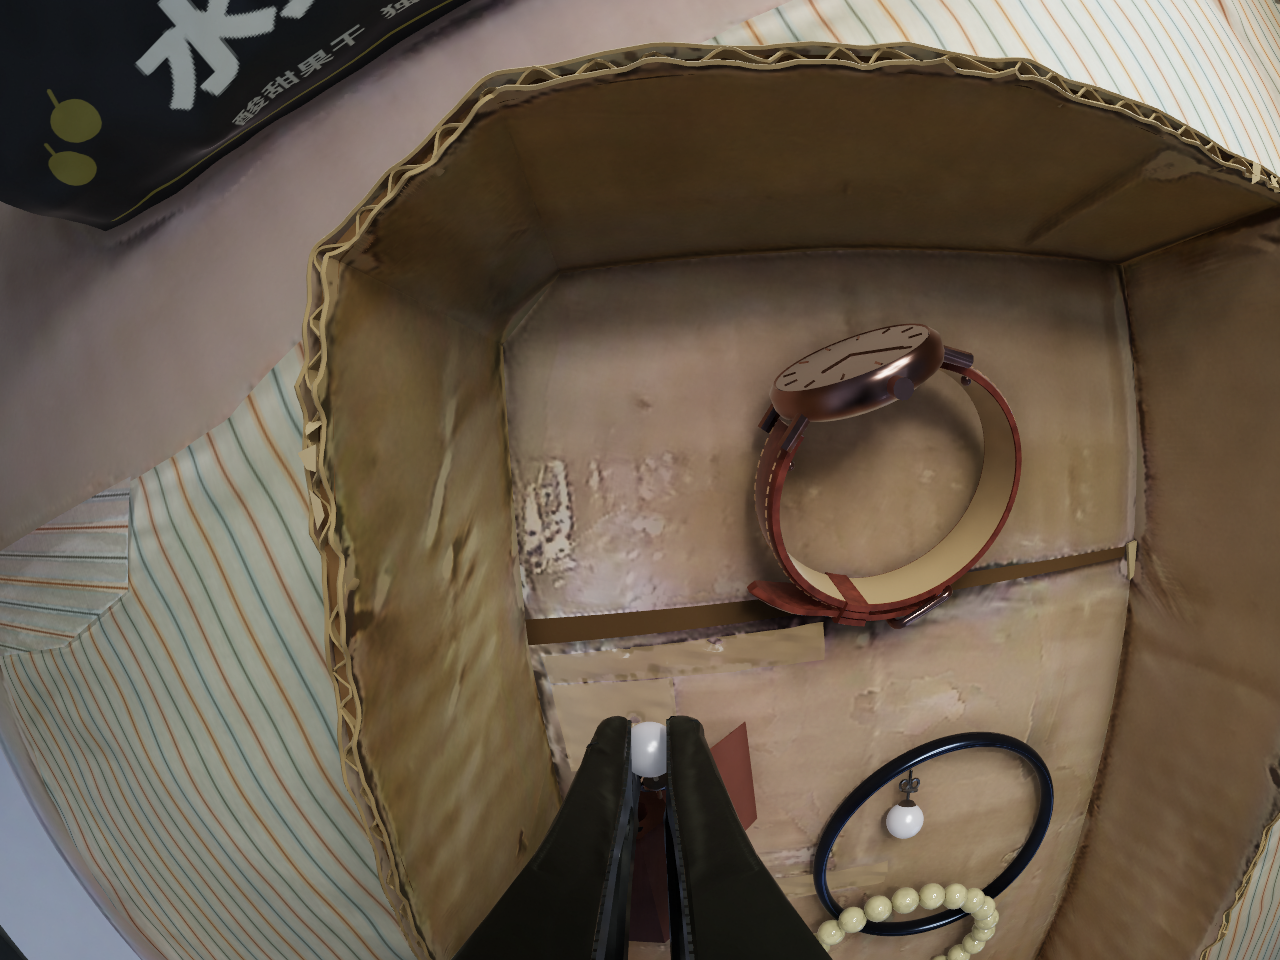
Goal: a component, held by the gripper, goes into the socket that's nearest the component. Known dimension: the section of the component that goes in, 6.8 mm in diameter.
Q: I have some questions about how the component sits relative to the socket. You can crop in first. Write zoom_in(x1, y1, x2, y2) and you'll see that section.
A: zoom_in(560, 650, 770, 860)
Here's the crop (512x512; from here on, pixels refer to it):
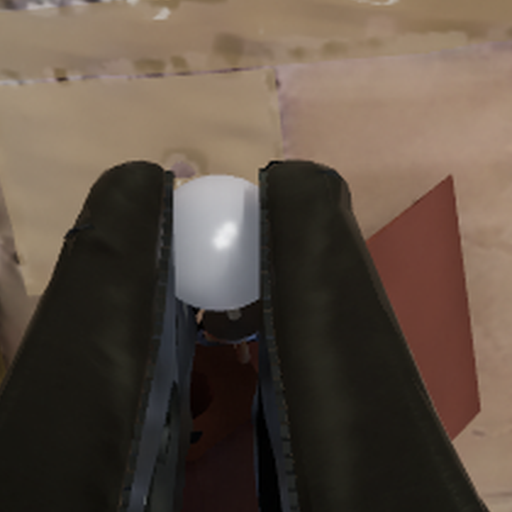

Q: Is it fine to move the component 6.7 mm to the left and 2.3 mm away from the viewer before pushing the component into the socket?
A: No. Tilt the component's back end 16° away from the viewer, pivoting on its leading end. Then make that move, and slide it straight in.
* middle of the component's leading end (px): [244, 361]
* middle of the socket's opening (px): [160, 398]
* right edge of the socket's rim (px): [214, 387]
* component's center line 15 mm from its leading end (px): [215, 228]
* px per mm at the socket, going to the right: 13.2
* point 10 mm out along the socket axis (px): [136, 293]
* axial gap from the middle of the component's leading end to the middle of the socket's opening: 3.5 mm
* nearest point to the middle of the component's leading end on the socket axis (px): [152, 362]
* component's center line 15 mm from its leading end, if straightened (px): [210, 191]
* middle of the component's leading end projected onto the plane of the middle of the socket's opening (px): [251, 397]
